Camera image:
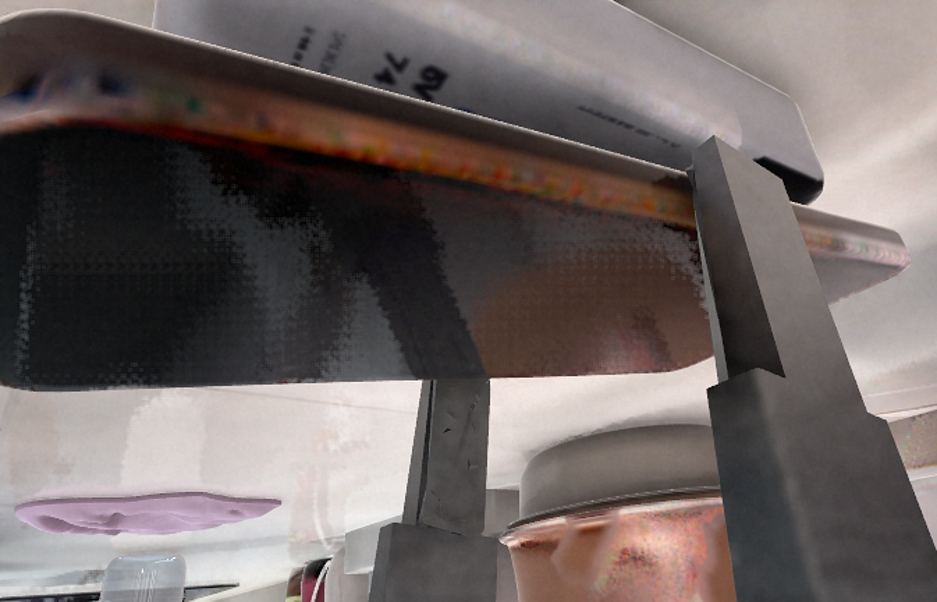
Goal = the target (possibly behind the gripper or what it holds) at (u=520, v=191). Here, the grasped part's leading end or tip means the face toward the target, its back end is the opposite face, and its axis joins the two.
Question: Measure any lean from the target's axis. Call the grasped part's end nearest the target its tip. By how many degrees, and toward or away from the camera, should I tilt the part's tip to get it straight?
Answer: 5.4 degrees, away from the camera.

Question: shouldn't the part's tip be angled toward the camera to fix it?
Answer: no

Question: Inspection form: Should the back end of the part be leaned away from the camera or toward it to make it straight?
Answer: The back end should be leaned 5.4° toward the camera.

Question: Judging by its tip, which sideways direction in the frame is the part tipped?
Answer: Left

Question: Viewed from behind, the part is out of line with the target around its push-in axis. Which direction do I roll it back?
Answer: Counterclockwise

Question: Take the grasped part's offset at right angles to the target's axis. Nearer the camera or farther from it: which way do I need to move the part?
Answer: Farther from it.

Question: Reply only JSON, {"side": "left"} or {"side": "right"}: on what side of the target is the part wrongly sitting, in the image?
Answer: {"side": "right"}

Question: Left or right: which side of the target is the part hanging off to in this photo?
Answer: right

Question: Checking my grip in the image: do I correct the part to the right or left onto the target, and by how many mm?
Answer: Left, 2 mm
